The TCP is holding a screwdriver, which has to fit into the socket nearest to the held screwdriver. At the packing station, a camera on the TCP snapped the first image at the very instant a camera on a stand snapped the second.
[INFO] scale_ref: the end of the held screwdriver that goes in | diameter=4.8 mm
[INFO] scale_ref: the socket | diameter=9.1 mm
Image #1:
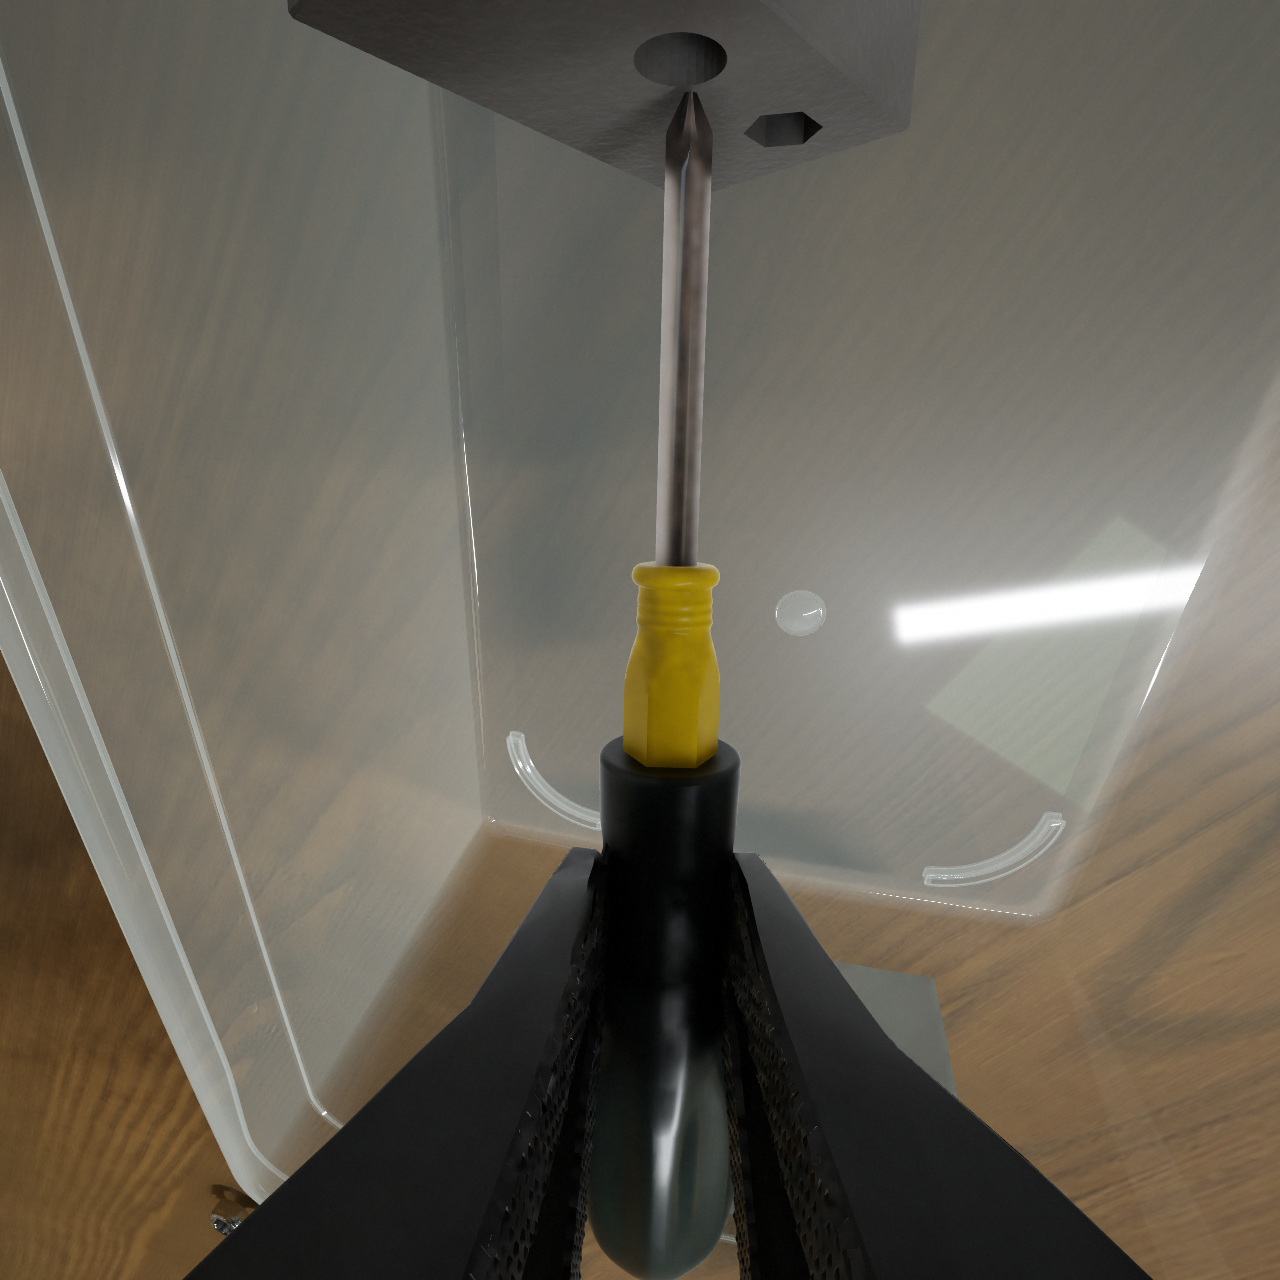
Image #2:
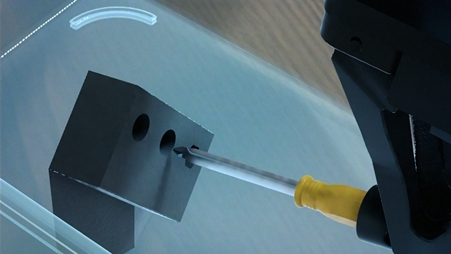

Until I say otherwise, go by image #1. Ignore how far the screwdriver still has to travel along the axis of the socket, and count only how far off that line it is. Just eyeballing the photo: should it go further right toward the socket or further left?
It should go further left.

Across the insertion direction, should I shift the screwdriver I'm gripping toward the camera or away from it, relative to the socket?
I should shift it toward the camera.

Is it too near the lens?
No
